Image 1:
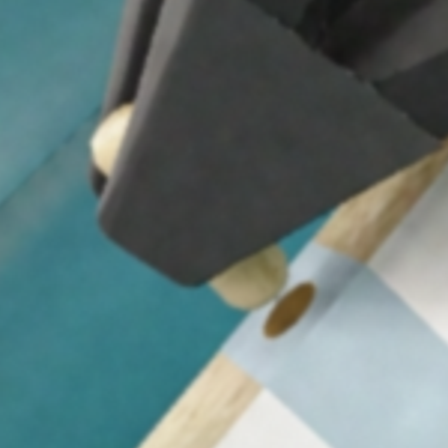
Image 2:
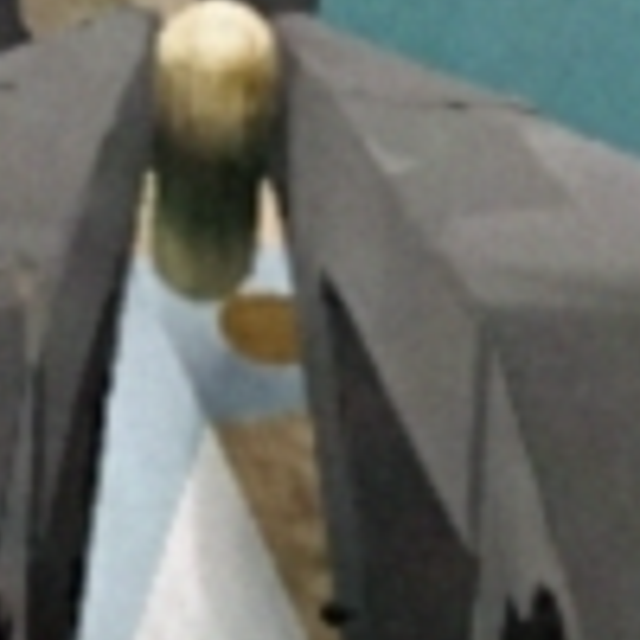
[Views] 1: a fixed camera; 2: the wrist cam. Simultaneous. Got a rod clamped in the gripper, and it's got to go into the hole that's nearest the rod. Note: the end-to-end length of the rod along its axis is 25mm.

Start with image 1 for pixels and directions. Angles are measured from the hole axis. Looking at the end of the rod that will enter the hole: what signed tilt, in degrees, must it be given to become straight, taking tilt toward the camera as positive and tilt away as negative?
10.9°
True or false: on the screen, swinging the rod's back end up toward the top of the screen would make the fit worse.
True
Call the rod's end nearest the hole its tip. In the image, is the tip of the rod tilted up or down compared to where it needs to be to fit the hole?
down
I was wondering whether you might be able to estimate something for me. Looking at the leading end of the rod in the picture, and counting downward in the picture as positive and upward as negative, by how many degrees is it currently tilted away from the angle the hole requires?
+5.3°
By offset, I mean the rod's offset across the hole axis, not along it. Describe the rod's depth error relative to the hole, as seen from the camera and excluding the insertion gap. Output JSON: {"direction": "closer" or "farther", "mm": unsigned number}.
{"direction": "closer", "mm": 6.7}
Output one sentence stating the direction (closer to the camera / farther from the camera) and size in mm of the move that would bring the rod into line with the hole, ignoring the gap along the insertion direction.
Move it 6.7 mm farther from the camera.
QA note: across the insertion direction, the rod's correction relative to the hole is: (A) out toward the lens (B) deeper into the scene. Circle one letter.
B
